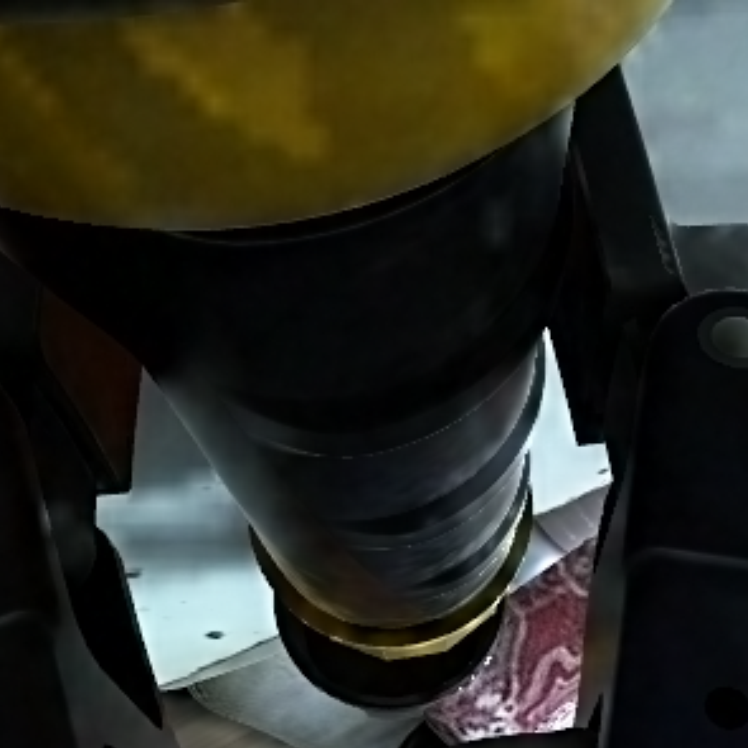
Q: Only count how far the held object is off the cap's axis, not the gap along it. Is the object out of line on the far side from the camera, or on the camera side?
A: On the far side from the camera, 3 mm.
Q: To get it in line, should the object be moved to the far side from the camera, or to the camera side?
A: To the camera side, 3 mm.
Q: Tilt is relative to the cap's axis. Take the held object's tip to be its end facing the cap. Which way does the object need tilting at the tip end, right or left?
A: Left
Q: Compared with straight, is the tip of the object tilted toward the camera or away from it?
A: The tip is tilted 5° away from the camera.
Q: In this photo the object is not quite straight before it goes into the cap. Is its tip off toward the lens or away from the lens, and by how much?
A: Away from the lens, 5°
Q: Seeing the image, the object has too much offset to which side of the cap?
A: The right
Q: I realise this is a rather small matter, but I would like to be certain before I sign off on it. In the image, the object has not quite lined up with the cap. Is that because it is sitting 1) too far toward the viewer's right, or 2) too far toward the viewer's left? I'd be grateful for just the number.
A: 1
